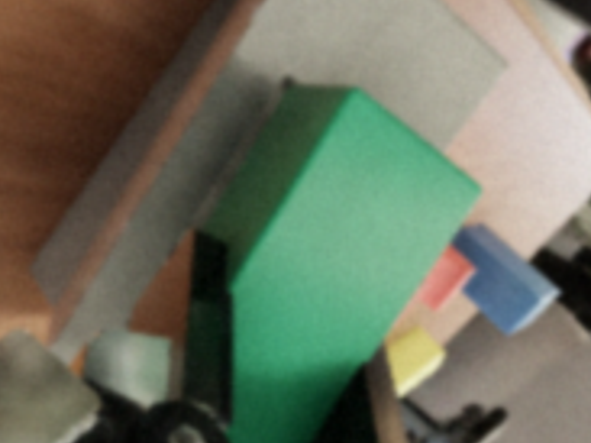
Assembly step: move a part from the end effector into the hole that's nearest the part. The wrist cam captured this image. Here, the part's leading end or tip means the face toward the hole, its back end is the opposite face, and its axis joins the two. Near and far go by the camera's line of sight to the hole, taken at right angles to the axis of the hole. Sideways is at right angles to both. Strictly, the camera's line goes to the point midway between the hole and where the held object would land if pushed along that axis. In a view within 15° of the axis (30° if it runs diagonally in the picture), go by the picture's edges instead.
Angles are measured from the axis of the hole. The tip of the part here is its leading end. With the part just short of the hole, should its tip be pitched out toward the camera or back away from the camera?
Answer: Out toward the camera
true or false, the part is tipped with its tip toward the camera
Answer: false
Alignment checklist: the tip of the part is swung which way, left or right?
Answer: left
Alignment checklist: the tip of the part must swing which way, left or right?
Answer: right
